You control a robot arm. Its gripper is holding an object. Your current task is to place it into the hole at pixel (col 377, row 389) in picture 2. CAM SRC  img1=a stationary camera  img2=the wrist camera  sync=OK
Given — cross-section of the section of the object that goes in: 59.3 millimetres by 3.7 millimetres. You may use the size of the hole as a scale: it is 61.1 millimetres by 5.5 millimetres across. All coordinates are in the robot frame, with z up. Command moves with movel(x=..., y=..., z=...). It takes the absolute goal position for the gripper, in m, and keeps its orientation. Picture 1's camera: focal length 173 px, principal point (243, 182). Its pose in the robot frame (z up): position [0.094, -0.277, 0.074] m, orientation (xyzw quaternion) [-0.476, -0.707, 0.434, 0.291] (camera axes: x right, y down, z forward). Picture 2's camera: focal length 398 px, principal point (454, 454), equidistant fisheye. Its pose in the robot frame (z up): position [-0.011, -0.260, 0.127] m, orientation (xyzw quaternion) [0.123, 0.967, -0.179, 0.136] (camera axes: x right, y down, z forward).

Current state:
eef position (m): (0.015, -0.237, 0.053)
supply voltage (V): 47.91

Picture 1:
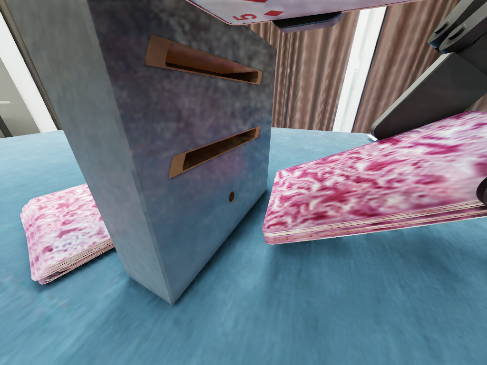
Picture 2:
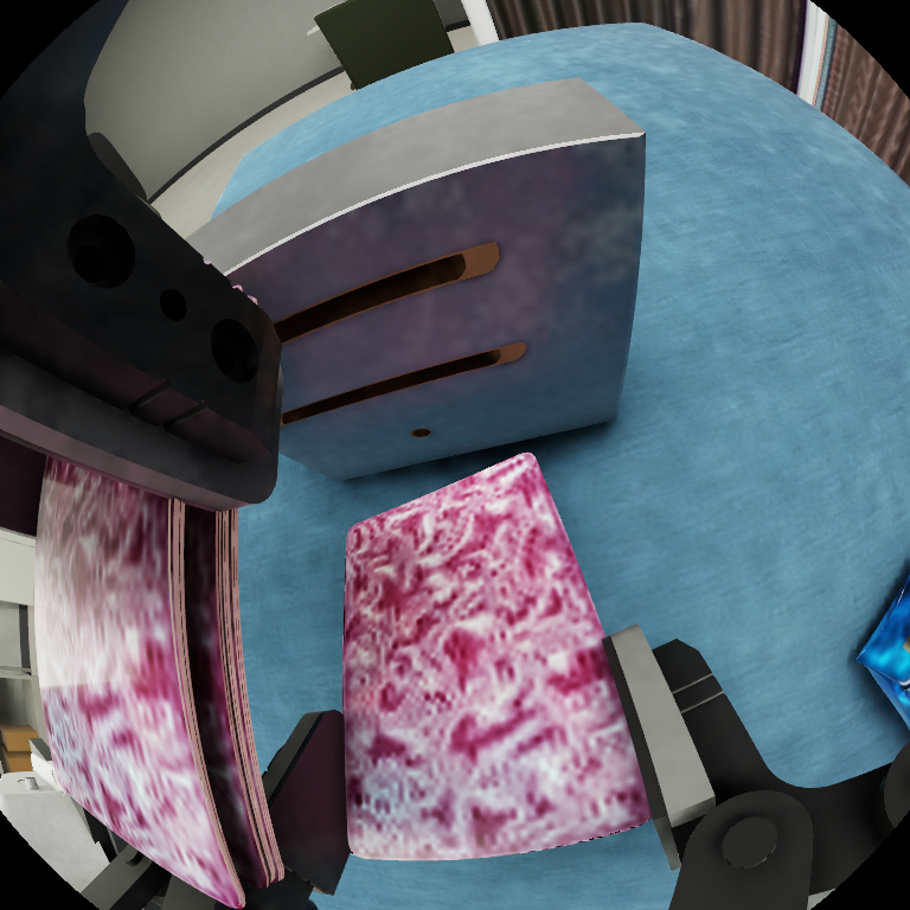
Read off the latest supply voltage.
47.91 V

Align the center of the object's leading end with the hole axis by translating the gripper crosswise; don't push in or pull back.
movel(x=0.018, y=-0.237, z=0.078)
